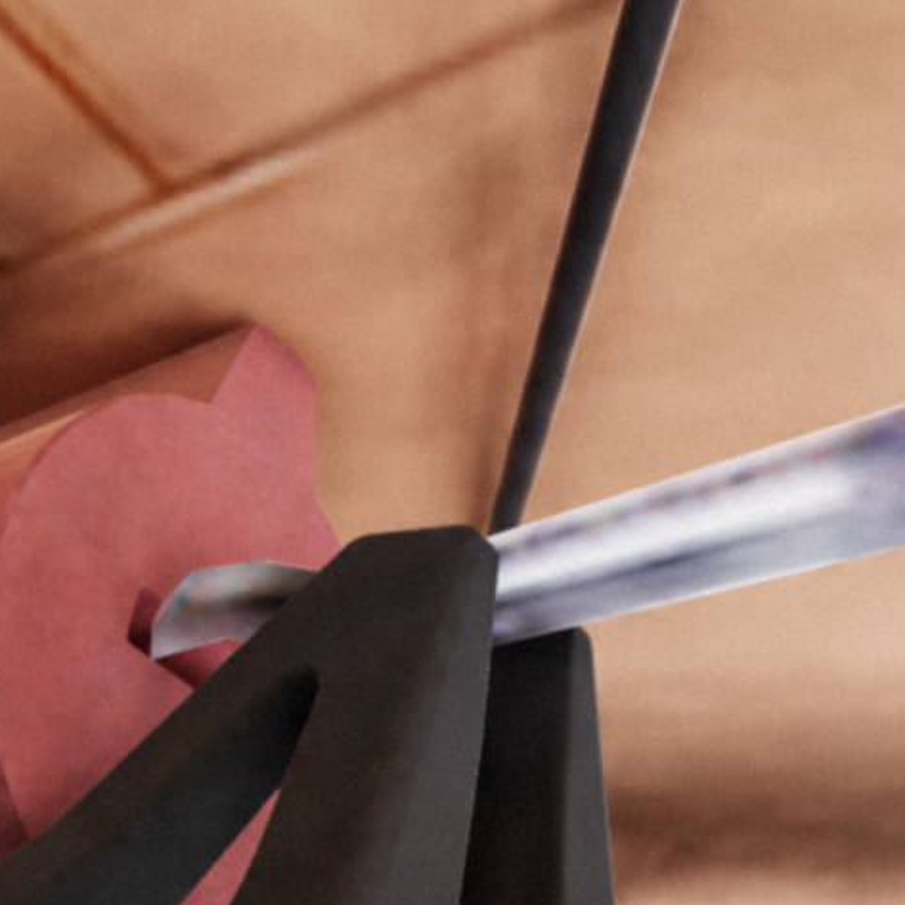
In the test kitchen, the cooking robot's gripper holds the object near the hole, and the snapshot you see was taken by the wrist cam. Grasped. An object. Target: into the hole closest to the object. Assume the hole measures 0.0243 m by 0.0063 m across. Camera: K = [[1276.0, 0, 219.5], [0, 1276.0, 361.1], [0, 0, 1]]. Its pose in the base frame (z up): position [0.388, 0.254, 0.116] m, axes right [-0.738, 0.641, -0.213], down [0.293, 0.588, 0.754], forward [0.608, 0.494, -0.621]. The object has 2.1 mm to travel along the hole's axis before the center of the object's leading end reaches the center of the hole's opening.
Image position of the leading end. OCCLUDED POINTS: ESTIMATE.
(194, 675)
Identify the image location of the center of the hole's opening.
(214, 669)
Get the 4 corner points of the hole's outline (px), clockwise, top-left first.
(141, 582), (292, 695), (282, 751), (124, 640)
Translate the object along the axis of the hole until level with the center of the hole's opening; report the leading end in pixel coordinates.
(179, 678)
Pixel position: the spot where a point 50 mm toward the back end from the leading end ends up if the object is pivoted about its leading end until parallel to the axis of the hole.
(687, 578)
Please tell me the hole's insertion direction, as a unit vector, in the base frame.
[1.00, 0.00, 0.00]
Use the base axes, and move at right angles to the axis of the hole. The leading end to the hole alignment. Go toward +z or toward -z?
-z
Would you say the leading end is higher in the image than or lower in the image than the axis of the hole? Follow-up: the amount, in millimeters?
lower, 0.2 mm
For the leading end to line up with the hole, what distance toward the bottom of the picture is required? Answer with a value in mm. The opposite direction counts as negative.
-0.2
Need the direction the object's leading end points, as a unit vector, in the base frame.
[0.99, 0.15, -0.04]
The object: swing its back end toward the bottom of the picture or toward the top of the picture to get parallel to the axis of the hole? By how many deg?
down, 3°
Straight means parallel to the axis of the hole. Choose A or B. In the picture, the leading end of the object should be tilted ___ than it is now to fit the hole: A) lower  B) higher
B
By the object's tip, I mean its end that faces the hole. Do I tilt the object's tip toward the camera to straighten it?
Yes.
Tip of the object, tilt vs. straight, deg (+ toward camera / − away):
-8°
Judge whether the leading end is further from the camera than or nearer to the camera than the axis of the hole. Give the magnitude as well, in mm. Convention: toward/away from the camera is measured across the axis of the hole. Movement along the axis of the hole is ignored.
nearer, 5.3 mm
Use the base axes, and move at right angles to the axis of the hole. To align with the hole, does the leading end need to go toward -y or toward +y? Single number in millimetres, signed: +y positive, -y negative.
4.2
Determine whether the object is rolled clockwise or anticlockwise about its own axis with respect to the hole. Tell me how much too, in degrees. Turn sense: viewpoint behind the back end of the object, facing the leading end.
clockwise, 8°
